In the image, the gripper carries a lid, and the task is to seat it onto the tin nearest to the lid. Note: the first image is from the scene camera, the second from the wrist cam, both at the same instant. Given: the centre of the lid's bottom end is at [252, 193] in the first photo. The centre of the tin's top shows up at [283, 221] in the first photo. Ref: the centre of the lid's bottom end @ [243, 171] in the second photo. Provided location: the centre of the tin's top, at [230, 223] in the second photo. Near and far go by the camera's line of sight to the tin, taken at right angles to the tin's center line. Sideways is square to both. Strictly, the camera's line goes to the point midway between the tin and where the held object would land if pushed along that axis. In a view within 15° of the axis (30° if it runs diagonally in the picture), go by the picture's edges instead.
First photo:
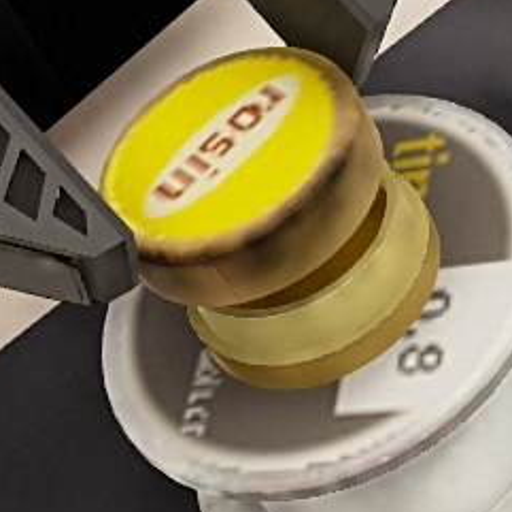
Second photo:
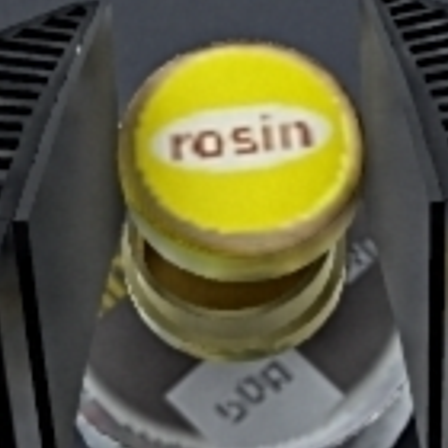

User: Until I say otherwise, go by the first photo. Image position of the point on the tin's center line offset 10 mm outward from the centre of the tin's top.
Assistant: [249, 161]
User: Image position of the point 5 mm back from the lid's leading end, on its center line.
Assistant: [233, 162]
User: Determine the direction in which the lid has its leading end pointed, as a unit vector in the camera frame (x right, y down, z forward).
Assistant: [0.40, 0.67, 0.62]
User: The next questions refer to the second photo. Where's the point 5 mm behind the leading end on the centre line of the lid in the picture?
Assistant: [241, 151]
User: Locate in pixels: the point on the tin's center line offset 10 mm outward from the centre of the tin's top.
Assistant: [225, 186]
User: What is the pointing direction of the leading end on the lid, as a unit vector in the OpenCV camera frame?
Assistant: [0.00, 0.44, 0.90]
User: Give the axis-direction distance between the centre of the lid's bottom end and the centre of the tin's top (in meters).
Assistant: 0.009
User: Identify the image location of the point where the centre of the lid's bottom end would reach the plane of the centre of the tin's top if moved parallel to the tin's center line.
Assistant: [246, 204]
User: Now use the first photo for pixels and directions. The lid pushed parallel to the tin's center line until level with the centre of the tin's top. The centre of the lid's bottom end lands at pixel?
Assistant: [282, 244]
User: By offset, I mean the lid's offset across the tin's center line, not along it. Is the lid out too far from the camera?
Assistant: No
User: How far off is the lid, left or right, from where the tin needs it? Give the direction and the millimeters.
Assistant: 1 mm left
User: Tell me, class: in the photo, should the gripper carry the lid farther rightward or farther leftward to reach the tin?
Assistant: It should carry it farther rightward.
